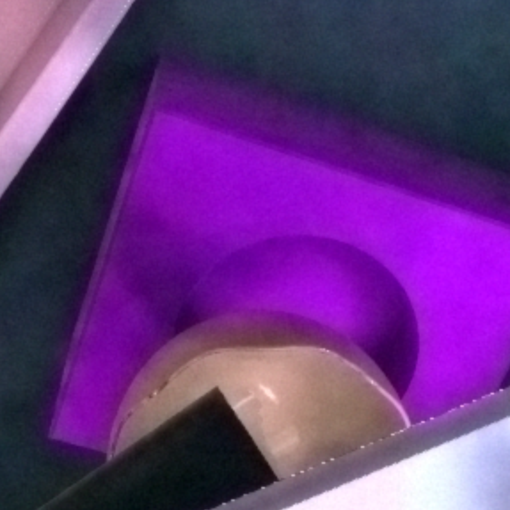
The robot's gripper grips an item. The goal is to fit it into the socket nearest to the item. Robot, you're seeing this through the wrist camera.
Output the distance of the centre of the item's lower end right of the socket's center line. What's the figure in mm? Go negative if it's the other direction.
-9
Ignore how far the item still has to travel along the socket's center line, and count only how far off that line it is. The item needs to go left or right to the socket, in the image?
Right
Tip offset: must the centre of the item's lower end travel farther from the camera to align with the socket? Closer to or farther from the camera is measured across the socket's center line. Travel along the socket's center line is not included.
Yes
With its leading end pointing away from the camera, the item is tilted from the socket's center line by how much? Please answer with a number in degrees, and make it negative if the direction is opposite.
-1
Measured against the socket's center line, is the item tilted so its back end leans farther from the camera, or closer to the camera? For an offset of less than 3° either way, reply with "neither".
neither
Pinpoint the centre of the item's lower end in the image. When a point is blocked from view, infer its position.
(249, 384)
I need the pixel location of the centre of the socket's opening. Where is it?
(295, 351)
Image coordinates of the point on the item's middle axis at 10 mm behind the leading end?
(254, 415)
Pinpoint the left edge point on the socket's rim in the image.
(173, 367)
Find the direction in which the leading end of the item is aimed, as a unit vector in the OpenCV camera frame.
[-0.08, -0.47, 0.88]
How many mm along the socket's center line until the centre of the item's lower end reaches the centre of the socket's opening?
17 mm
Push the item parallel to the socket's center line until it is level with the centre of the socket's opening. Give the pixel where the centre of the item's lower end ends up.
(246, 340)
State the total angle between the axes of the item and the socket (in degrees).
2
